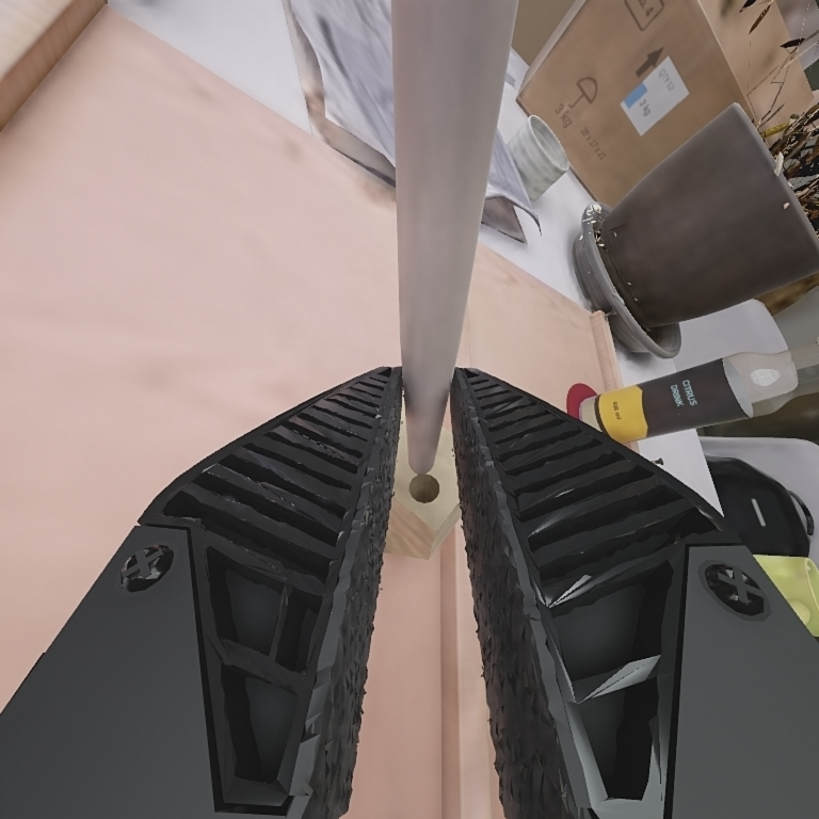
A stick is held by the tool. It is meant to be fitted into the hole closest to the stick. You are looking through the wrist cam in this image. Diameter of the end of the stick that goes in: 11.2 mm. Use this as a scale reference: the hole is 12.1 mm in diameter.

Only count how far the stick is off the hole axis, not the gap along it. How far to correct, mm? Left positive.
-2 mm
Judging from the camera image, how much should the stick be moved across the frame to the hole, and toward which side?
2 mm toward the right
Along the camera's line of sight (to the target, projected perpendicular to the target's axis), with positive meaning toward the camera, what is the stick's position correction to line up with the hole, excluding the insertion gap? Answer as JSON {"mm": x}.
{"mm": 2}
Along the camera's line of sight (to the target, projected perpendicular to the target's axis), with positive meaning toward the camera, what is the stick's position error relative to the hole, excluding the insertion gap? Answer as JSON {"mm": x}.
{"mm": -2}
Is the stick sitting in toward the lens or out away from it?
out
